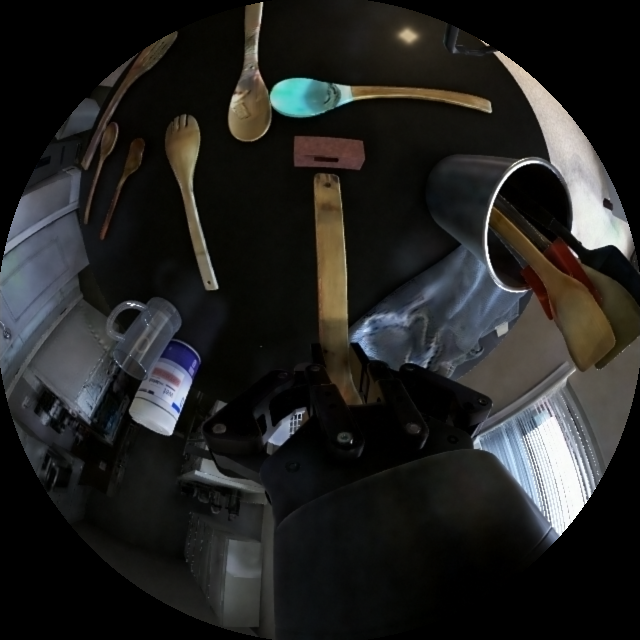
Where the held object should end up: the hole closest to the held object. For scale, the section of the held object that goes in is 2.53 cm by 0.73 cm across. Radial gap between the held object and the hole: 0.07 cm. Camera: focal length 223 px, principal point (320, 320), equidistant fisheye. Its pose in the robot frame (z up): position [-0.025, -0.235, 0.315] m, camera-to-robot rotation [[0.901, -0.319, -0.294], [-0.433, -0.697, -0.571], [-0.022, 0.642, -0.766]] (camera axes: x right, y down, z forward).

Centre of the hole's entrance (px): (326, 159)
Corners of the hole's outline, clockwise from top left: (313, 156), (339, 158), (338, 162), (312, 161)
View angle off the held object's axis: 44.1 degrees
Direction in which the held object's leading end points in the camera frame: [-0.02, -0.99, 0.15]
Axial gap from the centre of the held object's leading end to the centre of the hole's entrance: 21 mm
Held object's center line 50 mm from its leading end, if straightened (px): (327, 218)
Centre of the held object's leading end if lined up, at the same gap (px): (326, 175)
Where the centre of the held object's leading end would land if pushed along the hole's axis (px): (325, 159)

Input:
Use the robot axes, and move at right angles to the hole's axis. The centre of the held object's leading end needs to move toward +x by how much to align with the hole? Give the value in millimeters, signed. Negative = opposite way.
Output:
0

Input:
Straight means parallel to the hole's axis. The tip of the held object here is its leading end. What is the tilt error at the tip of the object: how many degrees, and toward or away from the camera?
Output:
13.7° away from the camera

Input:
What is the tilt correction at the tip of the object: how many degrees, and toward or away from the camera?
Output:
13.7° toward the camera

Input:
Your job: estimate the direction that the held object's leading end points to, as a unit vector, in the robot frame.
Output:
[0.25, 0.61, -0.75]

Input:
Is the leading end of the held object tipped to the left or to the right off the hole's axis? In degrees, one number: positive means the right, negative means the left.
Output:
-1.1

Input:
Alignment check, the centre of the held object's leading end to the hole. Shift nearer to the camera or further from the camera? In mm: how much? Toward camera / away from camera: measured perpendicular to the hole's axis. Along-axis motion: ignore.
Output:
0 mm

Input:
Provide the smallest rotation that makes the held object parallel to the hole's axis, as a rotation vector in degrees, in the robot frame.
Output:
[12, -6, -1]
